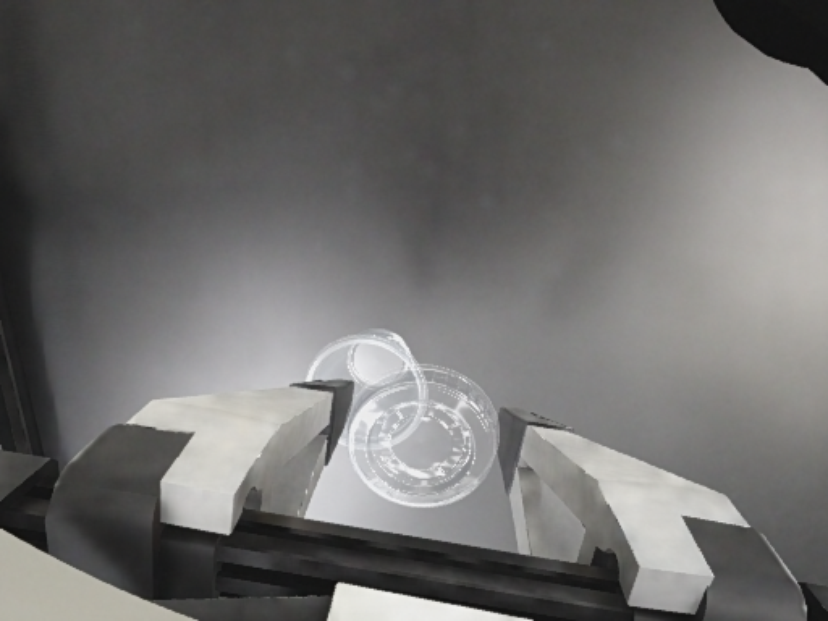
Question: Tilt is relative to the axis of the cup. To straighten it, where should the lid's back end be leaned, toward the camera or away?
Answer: It should be leaned toward the camera.
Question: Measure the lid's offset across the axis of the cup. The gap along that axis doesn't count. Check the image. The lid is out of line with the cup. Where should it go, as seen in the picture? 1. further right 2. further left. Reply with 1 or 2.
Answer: 2
